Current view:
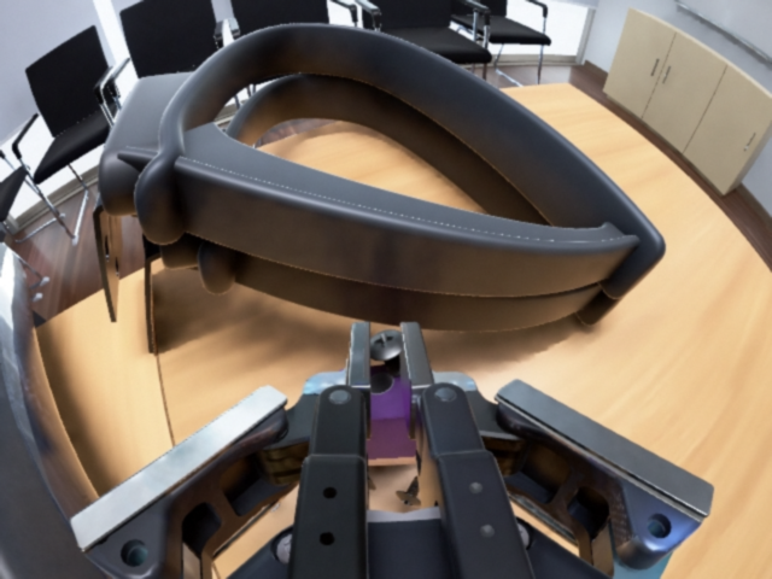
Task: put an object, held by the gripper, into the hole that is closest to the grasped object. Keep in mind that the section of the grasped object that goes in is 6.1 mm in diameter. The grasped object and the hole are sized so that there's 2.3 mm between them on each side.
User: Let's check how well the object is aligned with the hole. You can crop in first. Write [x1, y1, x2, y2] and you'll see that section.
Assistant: [340, 300, 470, 430]
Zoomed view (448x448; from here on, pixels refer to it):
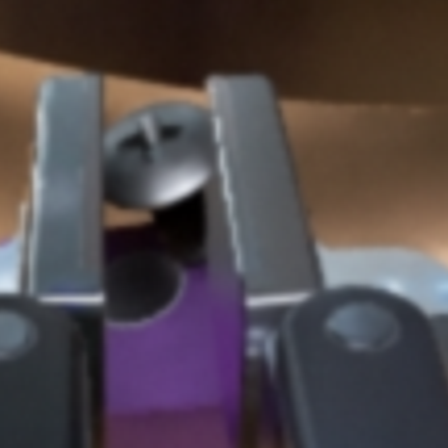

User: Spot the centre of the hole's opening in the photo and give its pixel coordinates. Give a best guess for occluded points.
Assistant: [135, 287]

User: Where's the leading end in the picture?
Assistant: [196, 250]

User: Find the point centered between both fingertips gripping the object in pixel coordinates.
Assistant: [155, 154]

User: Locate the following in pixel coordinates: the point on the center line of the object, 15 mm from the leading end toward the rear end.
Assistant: [159, 160]

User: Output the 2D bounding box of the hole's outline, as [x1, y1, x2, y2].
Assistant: [90, 253, 181, 323]

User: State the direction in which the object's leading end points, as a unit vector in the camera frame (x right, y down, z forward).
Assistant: [0.28, 0.78, 0.57]

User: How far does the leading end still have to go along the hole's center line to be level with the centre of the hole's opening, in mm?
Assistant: 2.1 mm

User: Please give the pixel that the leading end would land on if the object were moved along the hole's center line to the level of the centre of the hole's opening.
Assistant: [201, 263]

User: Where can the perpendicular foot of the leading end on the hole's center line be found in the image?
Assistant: [130, 275]

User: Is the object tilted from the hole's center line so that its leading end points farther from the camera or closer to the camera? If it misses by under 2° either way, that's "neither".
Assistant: Farther

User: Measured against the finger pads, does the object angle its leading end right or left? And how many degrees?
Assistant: Right, 17°

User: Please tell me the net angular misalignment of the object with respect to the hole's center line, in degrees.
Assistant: 5°
